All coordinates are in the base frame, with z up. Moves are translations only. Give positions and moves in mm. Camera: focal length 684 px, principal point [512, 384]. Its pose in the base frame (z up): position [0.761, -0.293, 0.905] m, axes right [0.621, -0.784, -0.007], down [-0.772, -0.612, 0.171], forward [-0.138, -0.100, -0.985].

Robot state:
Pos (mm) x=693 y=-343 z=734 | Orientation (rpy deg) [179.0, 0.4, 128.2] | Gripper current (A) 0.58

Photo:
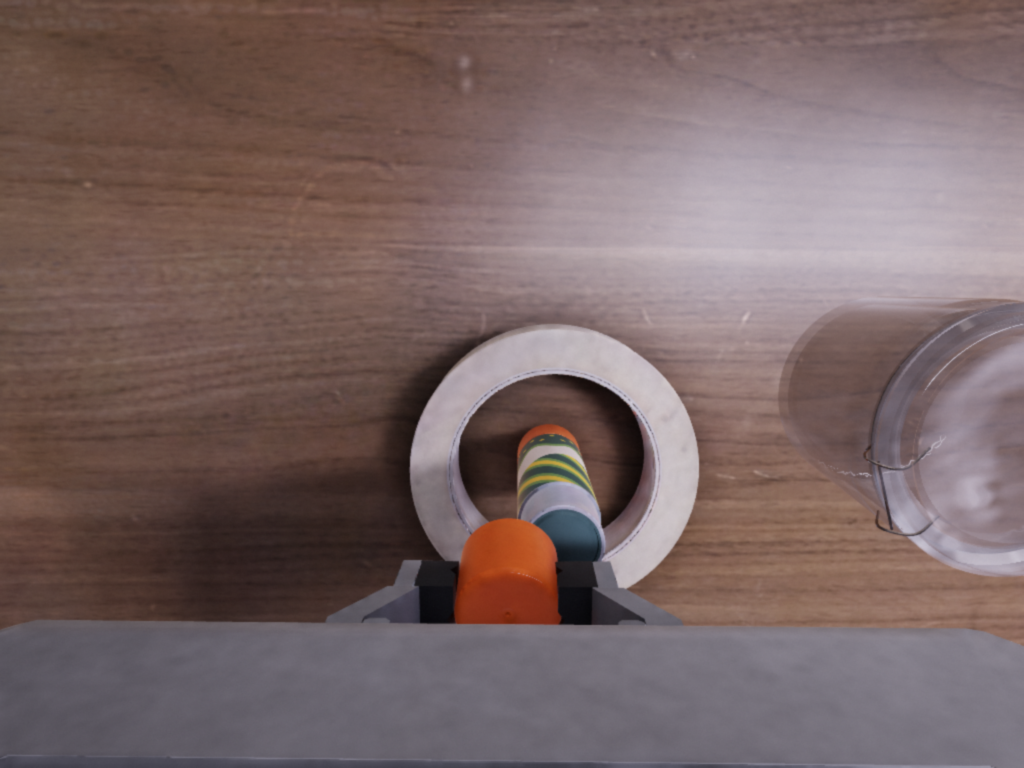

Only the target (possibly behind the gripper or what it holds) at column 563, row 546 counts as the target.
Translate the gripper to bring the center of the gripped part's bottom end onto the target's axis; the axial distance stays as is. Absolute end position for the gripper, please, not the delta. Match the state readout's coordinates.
x=703 y=-354 z=734
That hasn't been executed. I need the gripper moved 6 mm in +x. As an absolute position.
x=699 y=-343 z=734
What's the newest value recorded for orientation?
[179.0, 0.4, 128.2]
